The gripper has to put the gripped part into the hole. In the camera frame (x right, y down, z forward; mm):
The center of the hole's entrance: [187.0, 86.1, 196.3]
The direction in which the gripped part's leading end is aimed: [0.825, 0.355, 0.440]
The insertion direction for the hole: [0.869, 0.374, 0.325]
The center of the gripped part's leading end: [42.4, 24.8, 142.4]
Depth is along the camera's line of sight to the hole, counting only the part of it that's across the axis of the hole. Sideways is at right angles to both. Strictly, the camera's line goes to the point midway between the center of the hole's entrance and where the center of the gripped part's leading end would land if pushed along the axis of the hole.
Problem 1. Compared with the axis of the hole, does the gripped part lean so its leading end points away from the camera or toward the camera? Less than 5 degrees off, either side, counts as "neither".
Away
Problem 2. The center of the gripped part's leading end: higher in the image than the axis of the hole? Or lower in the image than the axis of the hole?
Lower
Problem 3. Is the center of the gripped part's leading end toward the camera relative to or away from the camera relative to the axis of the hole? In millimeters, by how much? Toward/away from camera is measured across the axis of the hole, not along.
0 mm
